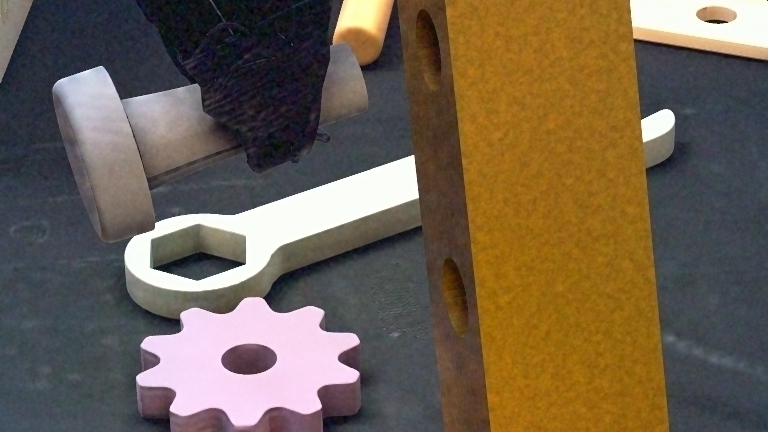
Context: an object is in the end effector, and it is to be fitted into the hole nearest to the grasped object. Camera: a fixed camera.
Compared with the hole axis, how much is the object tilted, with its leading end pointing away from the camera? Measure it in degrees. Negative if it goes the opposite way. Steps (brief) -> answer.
If it were straight, the object would be seen about 76° from end-on
It's seen about 79° from end-on
Its back end leans 79 - 76 = 3° away from the camera, so its leading end points toward the camera
Final answer: -3

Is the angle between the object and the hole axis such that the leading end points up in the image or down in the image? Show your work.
Leading end at (356, 76)
50 mm back along its center line: (106, 154)
If it were straight, that would be at (98, 117)
The difference has a component of 38.6 px down in the image
At about 5.36 px/mm, that's 38.6 / 5.36 = 7.2 mm
Its back end leans asin(7.2 / 50) = 8° that way, so its leading end points up in the image
Final answer: Up

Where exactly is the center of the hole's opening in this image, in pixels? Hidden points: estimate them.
(428, 49)

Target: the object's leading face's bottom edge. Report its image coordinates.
(366, 111)

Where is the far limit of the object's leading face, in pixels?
(349, 76)

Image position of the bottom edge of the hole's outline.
(434, 90)

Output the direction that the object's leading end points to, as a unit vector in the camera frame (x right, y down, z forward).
[0.93, -0.30, 0.19]

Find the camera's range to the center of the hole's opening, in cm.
52.1 cm

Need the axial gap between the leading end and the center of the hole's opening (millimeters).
15.4 mm

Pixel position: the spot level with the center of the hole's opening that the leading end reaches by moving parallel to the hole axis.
(432, 63)
